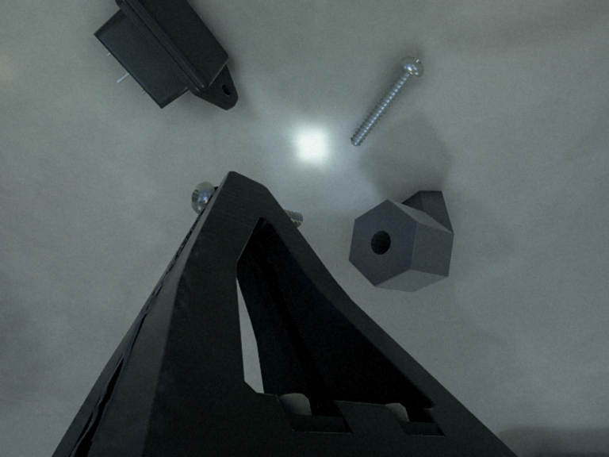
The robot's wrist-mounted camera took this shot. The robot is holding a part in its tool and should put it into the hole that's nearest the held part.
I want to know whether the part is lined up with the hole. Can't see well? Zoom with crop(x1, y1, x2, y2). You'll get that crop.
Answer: crop(250, 150, 420, 320)
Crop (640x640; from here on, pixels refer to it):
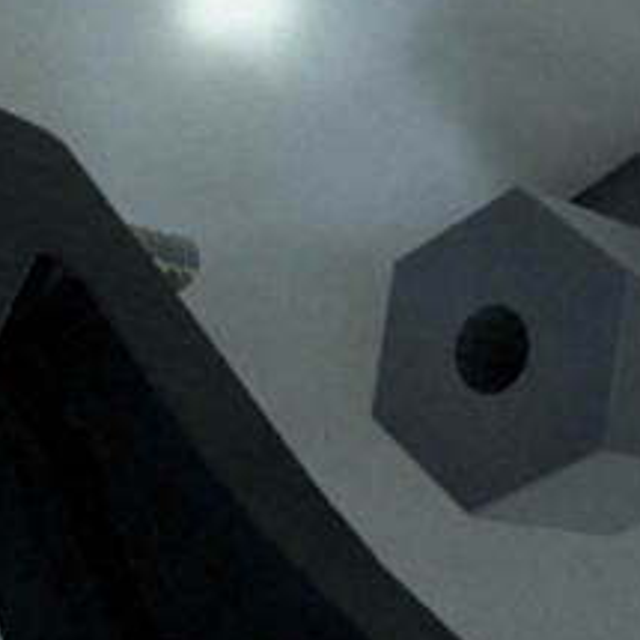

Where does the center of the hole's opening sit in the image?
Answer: [491, 349]

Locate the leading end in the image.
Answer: [189, 266]

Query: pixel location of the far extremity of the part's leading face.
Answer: [171, 261]

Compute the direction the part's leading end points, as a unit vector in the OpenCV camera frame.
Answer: [0.71, 0.15, 0.68]

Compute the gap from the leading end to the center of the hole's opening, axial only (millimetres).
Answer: 28 mm

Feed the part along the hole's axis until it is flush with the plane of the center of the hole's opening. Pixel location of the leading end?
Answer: [421, 324]

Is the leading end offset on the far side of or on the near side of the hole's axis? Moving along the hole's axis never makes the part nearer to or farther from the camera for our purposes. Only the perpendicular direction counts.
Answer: Far side

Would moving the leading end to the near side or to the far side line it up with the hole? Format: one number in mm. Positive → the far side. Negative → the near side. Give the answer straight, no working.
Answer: -8

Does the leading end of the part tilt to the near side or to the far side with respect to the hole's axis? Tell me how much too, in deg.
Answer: Far side, 0.2 deg

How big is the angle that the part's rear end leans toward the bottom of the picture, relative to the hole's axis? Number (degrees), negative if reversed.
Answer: 0.8

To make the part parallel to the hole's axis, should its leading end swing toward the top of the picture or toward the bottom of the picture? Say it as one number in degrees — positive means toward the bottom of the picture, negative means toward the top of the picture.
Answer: 0.8
